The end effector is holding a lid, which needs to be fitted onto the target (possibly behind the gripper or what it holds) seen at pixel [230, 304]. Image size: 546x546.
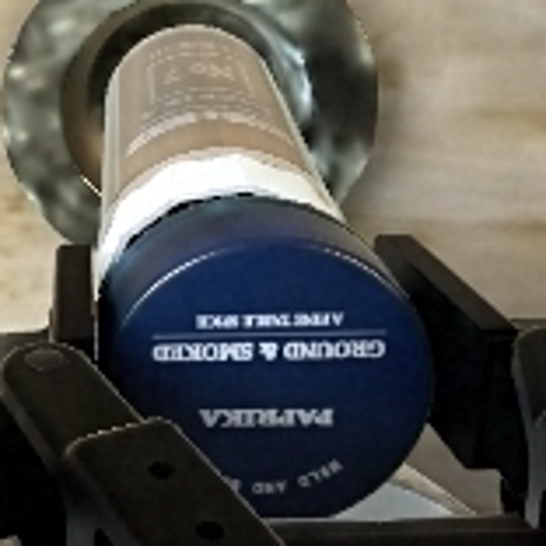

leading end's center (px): [244, 339]
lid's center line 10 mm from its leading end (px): [257, 372]
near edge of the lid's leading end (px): [211, 199]
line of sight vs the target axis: 32 deg
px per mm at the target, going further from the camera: 5.1
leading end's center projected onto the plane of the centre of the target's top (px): [239, 320]
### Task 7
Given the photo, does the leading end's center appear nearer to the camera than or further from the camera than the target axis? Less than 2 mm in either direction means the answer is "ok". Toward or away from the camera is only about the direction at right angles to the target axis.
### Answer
further
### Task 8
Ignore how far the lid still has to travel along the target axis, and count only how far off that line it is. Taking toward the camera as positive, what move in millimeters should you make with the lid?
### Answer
3.4 mm
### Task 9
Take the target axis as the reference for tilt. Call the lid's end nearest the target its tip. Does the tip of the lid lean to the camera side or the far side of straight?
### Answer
It leans to the far side, by 3°.
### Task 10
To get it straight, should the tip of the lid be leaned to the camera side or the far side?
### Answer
Lean it 3° to the camera side.
